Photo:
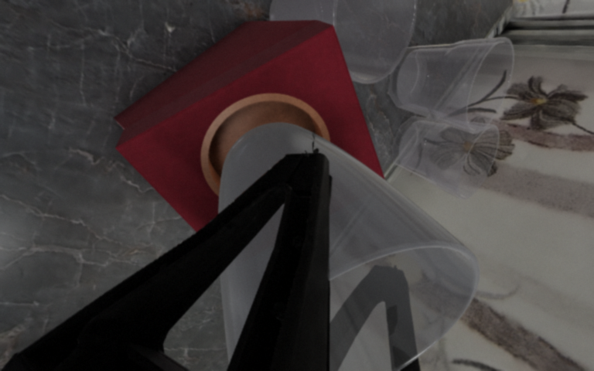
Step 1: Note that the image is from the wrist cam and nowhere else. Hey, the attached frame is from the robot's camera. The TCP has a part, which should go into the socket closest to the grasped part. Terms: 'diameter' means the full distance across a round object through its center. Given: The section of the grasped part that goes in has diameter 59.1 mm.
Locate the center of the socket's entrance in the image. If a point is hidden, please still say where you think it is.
x=269, y=158

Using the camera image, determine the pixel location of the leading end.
x=272, y=167

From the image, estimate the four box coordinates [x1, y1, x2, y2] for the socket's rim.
[208, 100, 324, 206]

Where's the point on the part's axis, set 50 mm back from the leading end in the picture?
x=307, y=231

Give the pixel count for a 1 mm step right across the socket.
1.8

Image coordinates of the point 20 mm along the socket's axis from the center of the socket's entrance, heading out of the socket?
x=276, y=177

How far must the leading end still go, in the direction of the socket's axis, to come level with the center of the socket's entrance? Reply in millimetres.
8.8 mm

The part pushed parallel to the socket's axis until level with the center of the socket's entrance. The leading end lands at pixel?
x=269, y=159

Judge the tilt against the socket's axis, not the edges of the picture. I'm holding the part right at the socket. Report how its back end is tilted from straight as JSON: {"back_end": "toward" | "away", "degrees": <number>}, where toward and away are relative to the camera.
{"back_end": "away", "degrees": 4}

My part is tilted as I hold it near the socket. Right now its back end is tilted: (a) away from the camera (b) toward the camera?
a

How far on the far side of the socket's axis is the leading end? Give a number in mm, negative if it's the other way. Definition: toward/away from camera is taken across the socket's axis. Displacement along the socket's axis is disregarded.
+0.8

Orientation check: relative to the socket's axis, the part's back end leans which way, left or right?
right

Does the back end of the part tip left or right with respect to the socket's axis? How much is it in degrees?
right, 4°

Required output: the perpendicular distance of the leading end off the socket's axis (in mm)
0.8 mm
